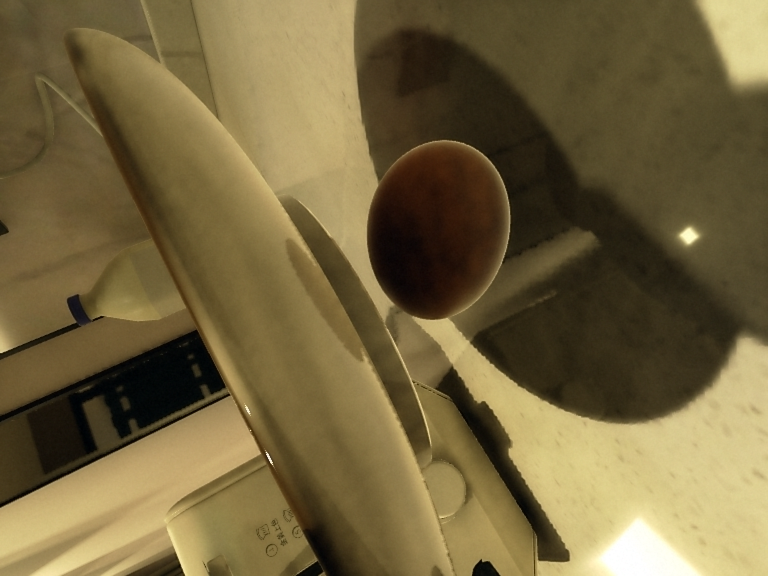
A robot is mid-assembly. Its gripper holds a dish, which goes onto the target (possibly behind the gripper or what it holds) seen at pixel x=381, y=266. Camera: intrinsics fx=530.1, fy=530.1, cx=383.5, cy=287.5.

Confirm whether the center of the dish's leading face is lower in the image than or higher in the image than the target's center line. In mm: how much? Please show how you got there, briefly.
Leading end at [348, 334], target at [381, 266]
Gap along the axis ≈ 16.4 mm
Pushed straight on, it lands at [396, 310]
Its miss has a component of 46.7 px down in the image
Scale that way ≈ 3.35 px/mm
Offset = 46.7 / 3.35 = 13.9 mm
=> Lower, 13.9 mm

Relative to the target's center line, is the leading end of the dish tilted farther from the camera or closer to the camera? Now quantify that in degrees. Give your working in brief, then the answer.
If it were straight, the dish would be seen about 78° from end-on
It's seen about 79° from end-on
Its back end leans 79 - 78 = 1° farther from the camera, so its leading end points closer to the camera
=> Closer, 1°

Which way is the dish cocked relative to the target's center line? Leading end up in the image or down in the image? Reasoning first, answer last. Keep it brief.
Leading end at [348, 334]
30 mm back along its center line: [253, 384]
If it were straight, that would be at [252, 380]
The difference has a component of 3.5 px down in the image
At about 3.62 px/mm, that's 3.5 / 3.62 = 1.0 mm
Its back end leans asin(1.0 / 30) = 2° that way, so its leading end points up in the image
=> Up

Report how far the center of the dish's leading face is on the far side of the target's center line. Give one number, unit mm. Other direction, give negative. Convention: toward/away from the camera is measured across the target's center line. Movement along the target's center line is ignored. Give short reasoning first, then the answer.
Leading end at [348, 334], target at [381, 266]
Gap along the axis ≈ 16.4 mm
Pushed straight on, it lands at [396, 310]
Its miss has a component of 5.2 px farther from the camera
Scale that way ≈ 1.05 px/mm
Offset = 5.2 / 1.05 = 5.0 mm
=> 5.0
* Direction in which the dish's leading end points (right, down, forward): [0.85, -0.43, 0.29]
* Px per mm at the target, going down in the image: 3.4
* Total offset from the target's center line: 14.8 mm
